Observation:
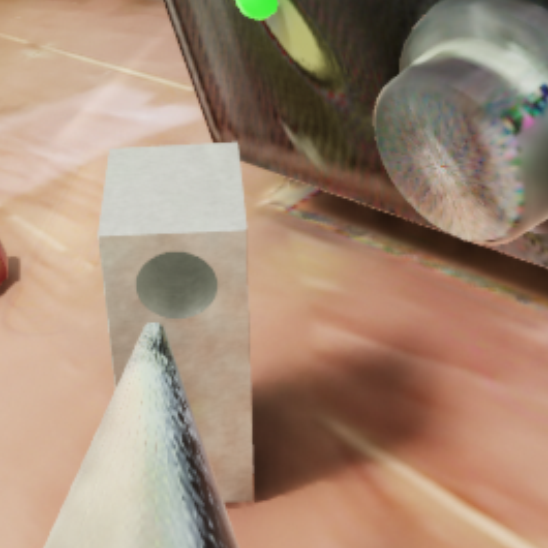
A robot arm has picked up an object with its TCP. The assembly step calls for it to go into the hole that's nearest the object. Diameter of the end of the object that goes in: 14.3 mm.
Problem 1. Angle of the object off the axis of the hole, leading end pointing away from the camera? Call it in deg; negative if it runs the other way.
1
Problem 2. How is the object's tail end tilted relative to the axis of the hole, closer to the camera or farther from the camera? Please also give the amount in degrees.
closer, 1°
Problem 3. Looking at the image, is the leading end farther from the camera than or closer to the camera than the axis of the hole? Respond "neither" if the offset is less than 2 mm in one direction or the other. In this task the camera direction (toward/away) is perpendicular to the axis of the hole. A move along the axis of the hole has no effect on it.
closer
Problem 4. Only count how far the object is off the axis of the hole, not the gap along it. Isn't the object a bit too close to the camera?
Yes
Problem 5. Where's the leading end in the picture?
(154,325)
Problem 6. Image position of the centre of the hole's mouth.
(176,285)
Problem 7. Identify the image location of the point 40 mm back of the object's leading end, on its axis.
(146,487)
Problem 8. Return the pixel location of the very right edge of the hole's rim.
(217,287)
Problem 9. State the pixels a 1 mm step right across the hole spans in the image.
5.0
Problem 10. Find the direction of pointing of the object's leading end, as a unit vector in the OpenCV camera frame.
[0.07, -0.48, 0.88]
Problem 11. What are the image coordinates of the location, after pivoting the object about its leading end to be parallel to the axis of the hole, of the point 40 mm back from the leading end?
(147,491)
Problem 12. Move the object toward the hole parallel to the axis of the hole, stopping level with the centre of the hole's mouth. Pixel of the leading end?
(156,266)
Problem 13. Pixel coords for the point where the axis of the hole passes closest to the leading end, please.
(176,345)
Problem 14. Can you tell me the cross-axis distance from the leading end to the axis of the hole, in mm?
6.0 mm
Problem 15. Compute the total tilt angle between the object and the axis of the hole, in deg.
1°
